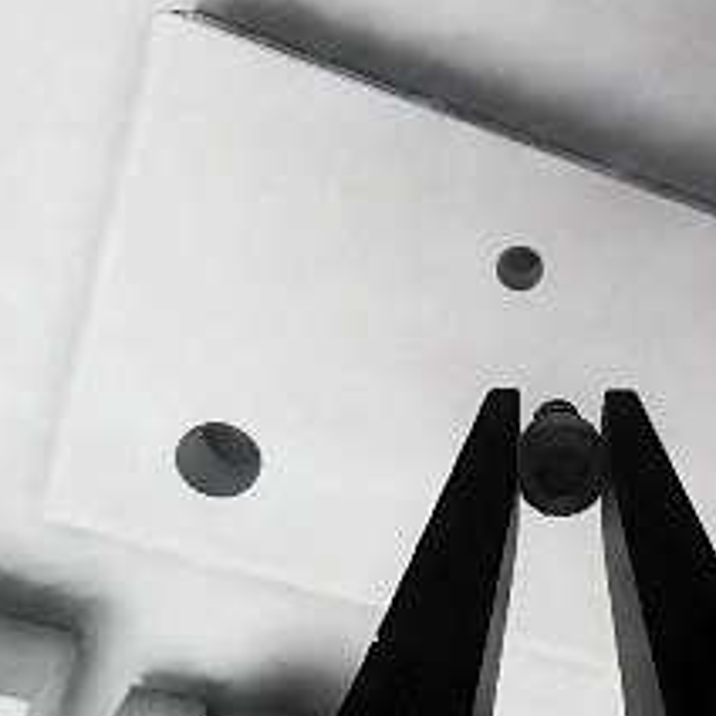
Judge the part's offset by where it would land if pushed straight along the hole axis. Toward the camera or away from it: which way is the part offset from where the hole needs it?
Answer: Away

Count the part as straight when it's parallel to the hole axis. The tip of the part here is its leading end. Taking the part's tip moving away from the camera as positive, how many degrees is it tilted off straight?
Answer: 13°

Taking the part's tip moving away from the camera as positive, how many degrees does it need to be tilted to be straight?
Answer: -13°

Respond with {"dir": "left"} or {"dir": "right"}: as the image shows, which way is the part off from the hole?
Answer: {"dir": "right"}
